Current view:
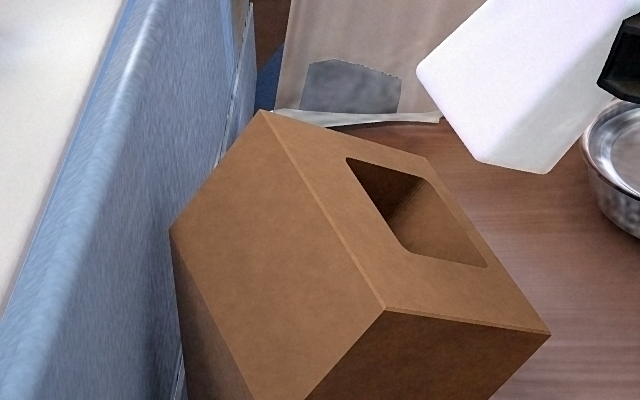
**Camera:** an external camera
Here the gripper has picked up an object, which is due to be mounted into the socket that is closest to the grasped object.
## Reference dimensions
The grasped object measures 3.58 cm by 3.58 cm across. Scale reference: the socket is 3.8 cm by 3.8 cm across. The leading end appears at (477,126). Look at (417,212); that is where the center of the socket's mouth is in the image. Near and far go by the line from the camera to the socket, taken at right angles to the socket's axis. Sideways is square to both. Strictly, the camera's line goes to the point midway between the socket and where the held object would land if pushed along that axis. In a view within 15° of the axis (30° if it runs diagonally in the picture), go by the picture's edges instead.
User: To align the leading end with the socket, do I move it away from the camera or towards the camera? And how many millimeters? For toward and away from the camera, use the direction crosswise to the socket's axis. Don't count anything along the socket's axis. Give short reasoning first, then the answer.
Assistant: Leading end at (477,126), socket at (417,212)
Gap along the axis ≈ 28.9 mm
Pushed straight in, it lands at (414,199)
Its miss has a component of 7.7 px away from the camera
Scale that way ≈ 1.28 px/mm
Offset = 7.7 / 1.28 = 6.0 mm
Final answer: towards, 6.0 mm

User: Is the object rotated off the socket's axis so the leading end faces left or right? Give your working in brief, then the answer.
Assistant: Leading end at (477,126)
30 mm back along its center line: (552,48)
If it were straight, that would be at (548,43)
The difference has a component of 6.0 px right
At about 3.76 px/mm, that's 6.0 / 3.76 = 1.6 mm
Its rear end leans asin(1.6 / 30) = 3° that way, so its leading end points left
Final answer: left

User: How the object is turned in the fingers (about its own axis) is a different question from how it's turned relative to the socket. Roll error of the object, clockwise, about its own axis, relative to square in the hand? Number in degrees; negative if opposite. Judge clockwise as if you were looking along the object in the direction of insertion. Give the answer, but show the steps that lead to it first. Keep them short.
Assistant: Across its leading end, its midline runs from (445,82) to (511,172)
Square in the fingers, that would run from (450,83) to (507,171)
So it's rolled about 7° counterclockwise
Final answer: -7

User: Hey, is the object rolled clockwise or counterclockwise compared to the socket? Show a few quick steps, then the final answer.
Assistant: Across its leading end, its midline runs from (445,82) to (511,172)
Matched to the socket, that would run from (449,83) to (507,171)
So it's rolled about 6° counterclockwise
Final answer: counterclockwise

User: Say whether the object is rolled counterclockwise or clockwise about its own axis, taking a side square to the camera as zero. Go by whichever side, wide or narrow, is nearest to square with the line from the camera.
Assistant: clockwise

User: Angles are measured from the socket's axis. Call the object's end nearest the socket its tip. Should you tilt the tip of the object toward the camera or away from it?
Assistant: toward
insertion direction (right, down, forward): [-0.58, 0.71, 0.41]
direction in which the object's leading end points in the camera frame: [-0.61, 0.66, 0.44]
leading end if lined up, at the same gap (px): (482,138)
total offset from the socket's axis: 6.7 mm
